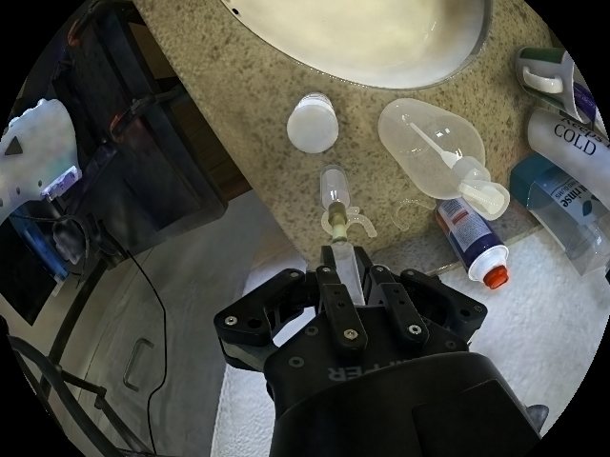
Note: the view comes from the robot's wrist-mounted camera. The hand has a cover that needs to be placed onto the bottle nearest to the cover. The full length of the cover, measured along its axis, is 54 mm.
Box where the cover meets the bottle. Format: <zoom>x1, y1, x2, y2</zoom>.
<zoom>290, 200, 390, 300</zoom>
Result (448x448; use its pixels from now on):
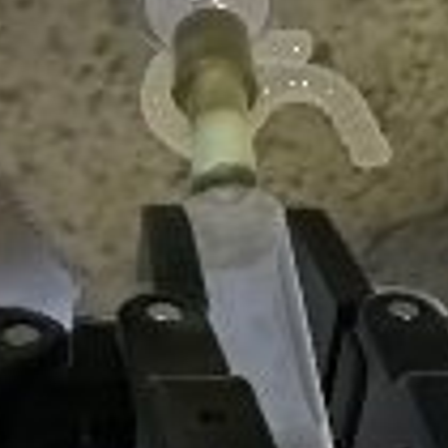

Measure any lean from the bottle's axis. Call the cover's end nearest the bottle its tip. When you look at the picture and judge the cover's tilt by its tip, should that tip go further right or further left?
The tip should go further right.

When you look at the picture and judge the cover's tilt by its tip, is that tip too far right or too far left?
The tip is too far left.

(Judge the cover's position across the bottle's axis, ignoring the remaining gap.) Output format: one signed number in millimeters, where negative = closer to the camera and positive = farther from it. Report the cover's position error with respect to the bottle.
-1.9

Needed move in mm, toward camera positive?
-1.9 mm

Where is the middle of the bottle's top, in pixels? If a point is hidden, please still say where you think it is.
(225, 186)

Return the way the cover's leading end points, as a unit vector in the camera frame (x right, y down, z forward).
[0.00, -0.61, 0.79]

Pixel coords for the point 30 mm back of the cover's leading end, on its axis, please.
(249, 363)

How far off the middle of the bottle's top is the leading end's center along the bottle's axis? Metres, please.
0.0133 m

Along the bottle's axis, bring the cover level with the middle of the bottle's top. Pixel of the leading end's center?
(222, 179)

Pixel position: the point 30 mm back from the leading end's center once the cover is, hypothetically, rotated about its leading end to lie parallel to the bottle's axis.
(237, 366)

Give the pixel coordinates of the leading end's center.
(227, 229)
